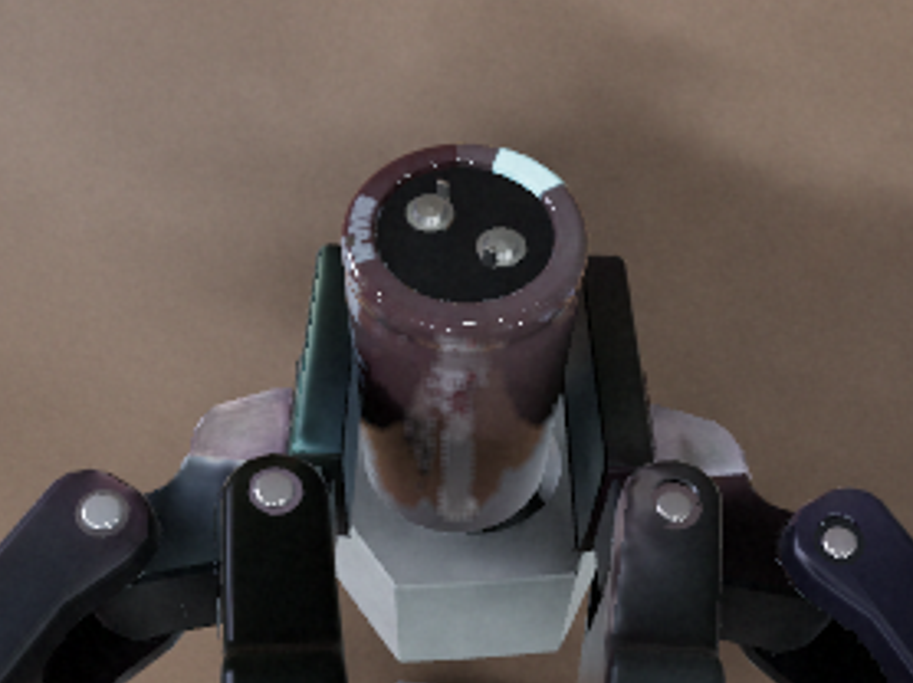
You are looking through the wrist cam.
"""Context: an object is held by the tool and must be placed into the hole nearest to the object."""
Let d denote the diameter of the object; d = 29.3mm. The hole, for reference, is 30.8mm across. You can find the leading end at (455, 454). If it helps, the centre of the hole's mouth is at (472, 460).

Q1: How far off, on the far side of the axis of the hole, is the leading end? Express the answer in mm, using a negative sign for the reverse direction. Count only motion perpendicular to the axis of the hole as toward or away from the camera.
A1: -5.7
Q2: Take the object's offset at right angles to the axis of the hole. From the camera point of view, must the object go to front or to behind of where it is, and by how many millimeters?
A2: To behind, 5.7 mm
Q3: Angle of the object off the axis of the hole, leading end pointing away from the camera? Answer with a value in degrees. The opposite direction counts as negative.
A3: +8.4
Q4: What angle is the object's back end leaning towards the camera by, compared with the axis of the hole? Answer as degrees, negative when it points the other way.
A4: +8.4
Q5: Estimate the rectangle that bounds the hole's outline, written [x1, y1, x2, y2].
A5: [383, 393, 560, 533]
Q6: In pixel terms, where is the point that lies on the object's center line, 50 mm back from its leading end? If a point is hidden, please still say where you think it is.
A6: (463, 279)
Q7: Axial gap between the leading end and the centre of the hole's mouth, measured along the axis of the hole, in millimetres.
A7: 9.7 mm
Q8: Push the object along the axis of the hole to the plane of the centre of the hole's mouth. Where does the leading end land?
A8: (454, 485)
